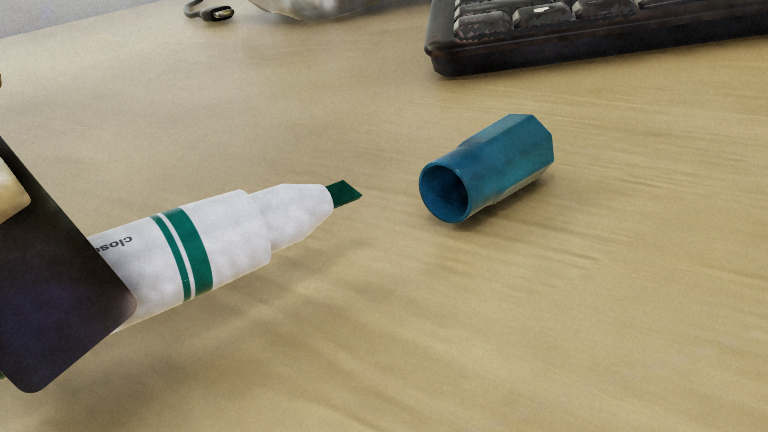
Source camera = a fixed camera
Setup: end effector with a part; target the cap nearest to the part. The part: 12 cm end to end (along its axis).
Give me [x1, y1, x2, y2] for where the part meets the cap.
[220, 0, 510, 290]
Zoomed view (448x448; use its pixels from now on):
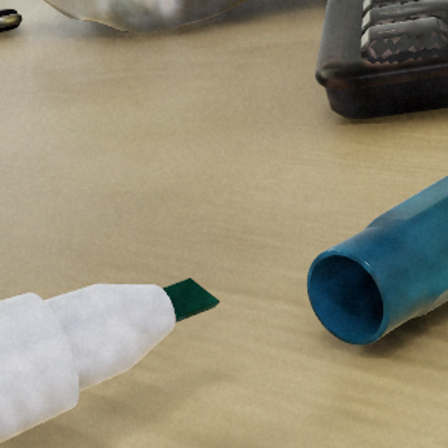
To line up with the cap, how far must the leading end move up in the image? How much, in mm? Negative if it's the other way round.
-9.3
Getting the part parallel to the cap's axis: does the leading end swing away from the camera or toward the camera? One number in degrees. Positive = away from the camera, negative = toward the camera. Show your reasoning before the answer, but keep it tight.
If it were straight, the part would be seen about 50° from end-on
It's seen about 63° from end-on
Its rear end leans 63 - 50 = 13° away from the camera, so its leading end points toward the camera
So: +13
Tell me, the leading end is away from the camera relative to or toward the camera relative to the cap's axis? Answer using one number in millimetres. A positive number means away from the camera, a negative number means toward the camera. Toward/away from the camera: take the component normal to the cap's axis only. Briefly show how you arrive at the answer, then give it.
Leading end at (212, 295), cap at (345, 298)
Gap along the axis ≈ 15.7 mm
Pushed straight in, it lands at (286, 257)
Its miss has a component of 31.8 px away from the camera
Scale that way ≈ 4.9 px/mm
Offset = 31.8 / 4.9 = 6.5 mm
So: +6.5
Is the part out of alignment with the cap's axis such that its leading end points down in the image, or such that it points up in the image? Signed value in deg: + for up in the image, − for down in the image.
-6
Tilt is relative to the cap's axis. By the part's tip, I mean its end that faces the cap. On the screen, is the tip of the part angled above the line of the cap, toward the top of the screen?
No
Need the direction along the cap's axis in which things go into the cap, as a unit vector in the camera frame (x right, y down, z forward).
[0.66, -0.38, 0.65]
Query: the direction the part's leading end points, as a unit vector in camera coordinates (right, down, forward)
[0.81, -0.33, 0.47]
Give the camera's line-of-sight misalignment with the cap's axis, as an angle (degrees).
45 degrees
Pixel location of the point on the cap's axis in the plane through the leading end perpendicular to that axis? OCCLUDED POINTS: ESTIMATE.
(273, 341)
